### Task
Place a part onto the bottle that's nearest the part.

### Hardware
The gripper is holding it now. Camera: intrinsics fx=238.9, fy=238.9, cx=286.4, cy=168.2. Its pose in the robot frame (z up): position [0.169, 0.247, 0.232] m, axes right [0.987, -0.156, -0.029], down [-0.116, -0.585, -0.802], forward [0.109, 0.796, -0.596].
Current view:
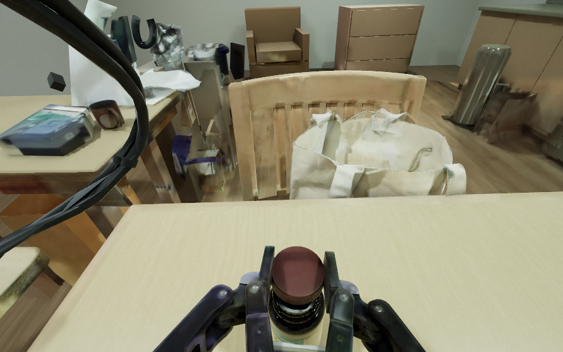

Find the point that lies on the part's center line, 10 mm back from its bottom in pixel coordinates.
(297, 269)
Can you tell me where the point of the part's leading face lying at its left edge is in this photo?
(270, 275)
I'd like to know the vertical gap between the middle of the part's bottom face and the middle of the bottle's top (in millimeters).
3.3
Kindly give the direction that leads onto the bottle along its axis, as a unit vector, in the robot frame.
[0.00, 0.00, -1.00]
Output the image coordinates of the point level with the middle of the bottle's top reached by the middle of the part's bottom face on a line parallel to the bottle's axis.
(297, 278)
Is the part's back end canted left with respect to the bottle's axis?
No
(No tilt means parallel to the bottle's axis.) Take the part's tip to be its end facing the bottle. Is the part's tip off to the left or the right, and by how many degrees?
The left, 4°
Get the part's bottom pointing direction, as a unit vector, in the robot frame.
[-0.06, 0.03, -1.00]
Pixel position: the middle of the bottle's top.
(295, 287)
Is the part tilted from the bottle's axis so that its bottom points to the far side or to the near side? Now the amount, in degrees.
1° to the far side
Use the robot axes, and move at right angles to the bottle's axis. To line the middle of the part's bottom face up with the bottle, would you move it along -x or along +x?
-x
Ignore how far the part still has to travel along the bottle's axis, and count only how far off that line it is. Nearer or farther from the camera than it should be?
farther
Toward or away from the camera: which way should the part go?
Toward the camera
